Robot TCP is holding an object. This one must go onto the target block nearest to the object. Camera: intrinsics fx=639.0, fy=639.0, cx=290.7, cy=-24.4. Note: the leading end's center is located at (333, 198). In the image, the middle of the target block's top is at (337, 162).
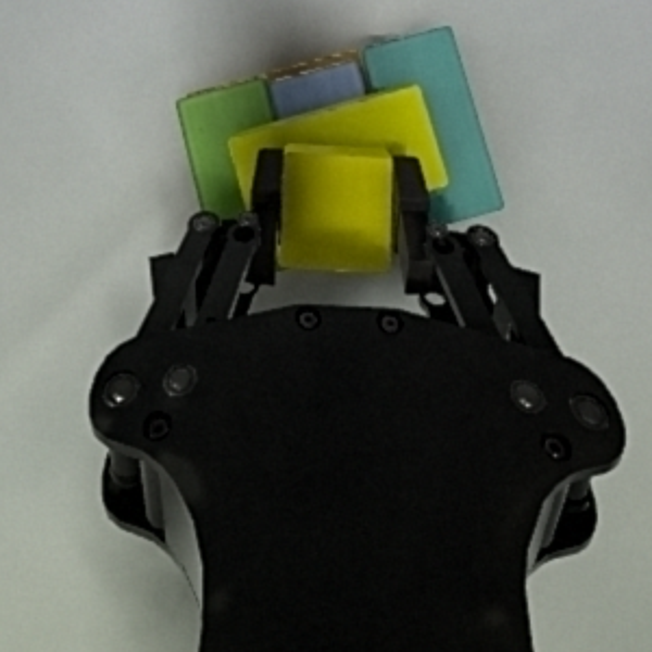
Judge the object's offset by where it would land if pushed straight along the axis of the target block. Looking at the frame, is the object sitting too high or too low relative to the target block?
Too low
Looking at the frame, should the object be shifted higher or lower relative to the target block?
Higher
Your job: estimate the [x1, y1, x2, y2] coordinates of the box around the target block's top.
[226, 83, 450, 242]
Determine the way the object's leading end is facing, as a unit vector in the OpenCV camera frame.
[0.02, 0.09, 1.00]
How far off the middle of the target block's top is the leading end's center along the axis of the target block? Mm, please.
Hard to tell when looking along the axis: roughly 0 to 15 mm. A side view would settle it.
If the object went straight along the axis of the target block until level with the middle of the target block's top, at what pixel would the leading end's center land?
(333, 196)
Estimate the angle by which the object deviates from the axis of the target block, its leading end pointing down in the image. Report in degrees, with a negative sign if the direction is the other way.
-2
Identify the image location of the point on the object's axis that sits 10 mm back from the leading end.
(335, 208)
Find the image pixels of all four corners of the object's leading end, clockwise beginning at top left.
(285, 142), (387, 148), (383, 255), (280, 249)
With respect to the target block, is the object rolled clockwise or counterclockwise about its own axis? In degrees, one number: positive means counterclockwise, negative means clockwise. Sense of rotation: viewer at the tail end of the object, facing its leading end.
-19
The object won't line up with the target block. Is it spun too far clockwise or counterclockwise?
It's spun 19° too far clockwise.
